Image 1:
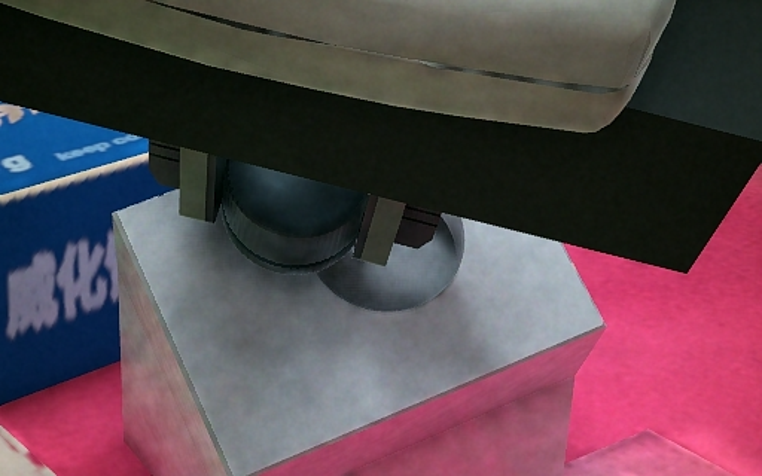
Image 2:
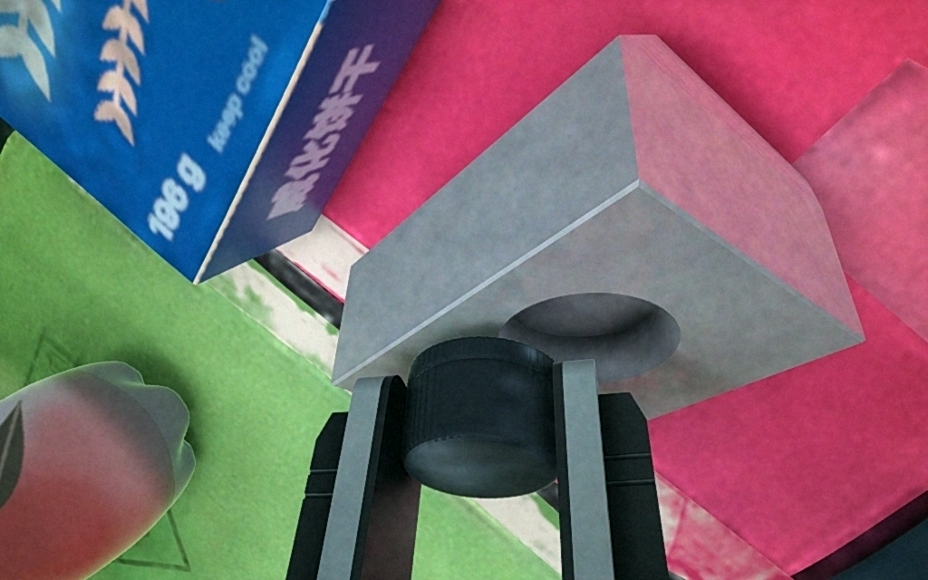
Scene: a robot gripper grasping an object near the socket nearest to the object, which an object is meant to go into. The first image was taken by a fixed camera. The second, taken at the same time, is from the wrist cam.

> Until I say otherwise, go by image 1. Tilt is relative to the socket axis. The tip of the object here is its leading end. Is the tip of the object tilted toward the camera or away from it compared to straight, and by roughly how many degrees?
Toward the camera, 3°
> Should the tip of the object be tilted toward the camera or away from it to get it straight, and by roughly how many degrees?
Away from the camera, 3°
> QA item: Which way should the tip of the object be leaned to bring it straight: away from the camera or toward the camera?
The tip should be leaned 3° away from the camera.
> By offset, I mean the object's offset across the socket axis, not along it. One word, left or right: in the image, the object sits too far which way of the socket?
left
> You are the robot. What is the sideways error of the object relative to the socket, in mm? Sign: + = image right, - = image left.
-18.8 mm
